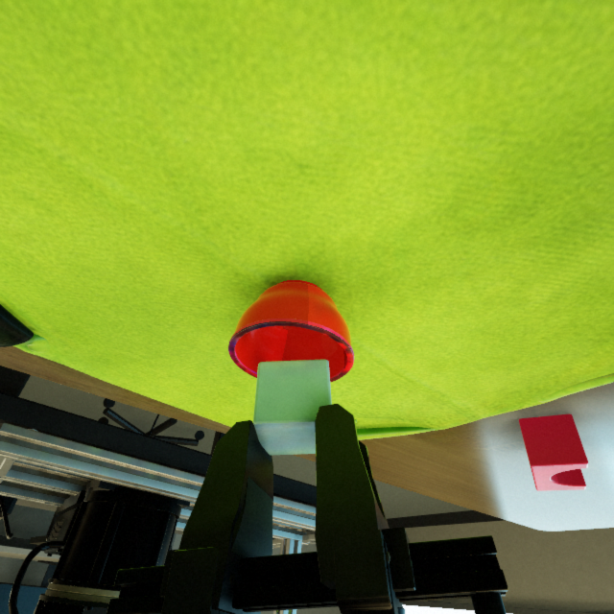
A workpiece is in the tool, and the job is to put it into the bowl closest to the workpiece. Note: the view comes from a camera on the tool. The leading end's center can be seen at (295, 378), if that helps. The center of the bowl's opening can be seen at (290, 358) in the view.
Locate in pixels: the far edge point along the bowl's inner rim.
(288, 383)
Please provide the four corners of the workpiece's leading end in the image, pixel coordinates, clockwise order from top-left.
(257, 360), (328, 357), (328, 394), (265, 396)
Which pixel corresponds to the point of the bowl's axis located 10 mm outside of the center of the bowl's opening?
(287, 382)
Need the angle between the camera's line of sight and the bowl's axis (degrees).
60.4°
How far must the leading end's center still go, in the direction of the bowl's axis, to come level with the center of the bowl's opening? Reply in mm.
8 mm
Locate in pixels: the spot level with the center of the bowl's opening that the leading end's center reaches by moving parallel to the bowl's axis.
(297, 359)
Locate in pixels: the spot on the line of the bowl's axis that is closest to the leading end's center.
(288, 377)
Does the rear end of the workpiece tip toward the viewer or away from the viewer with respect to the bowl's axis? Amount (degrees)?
toward, 7.0°
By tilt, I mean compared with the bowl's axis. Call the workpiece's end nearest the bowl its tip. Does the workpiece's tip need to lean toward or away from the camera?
It needs to lean toward the camera.
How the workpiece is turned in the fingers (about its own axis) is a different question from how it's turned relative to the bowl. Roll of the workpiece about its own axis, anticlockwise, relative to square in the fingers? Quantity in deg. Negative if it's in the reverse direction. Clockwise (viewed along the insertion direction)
-13.7
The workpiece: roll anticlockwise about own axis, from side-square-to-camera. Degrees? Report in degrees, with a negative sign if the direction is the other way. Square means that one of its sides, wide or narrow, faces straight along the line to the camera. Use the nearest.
3.8
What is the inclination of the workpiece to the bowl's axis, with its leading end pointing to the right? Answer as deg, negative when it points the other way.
-5.1
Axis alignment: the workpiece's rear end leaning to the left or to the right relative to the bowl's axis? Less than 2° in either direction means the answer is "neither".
right
